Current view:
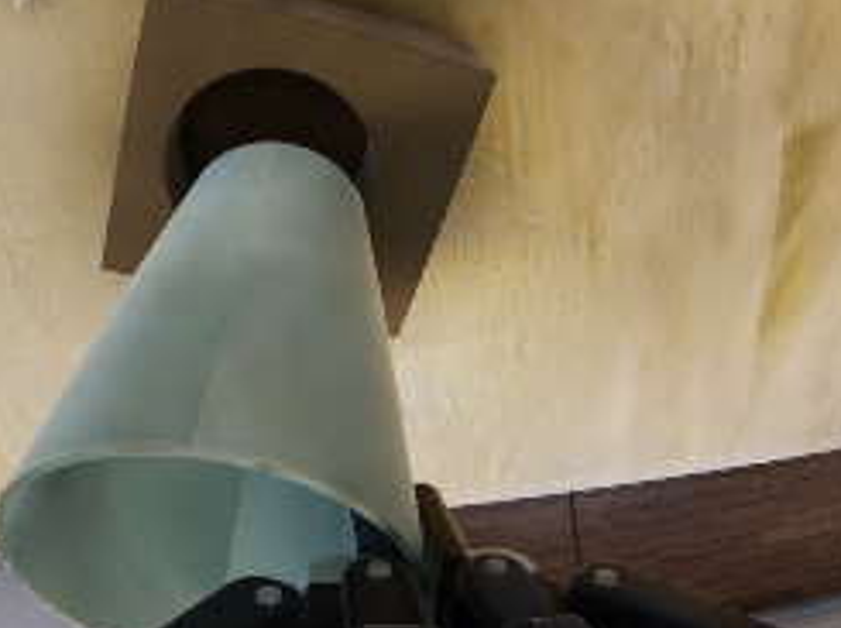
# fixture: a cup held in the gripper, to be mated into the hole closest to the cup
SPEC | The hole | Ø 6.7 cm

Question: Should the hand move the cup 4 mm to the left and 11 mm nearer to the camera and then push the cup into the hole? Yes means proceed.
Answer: No. Tilt the cup's back end 2.9° to the right and 10.2° nearer to the camera, pivoting on its leading end. Then make that move, and slide it straight in.
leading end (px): x=276, y=217
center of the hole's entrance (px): x=268, y=170
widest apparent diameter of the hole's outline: 212 px
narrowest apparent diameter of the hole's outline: 195 px
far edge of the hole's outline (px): x=257, y=262
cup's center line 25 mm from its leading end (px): x=266, y=266
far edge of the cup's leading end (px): x=268, y=285
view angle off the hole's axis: 20.7°
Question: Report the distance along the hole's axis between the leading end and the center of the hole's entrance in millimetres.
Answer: Hard to tell at this size: about 3 to 29 mm. A closer look would help.
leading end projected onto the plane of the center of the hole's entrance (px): x=277, y=203
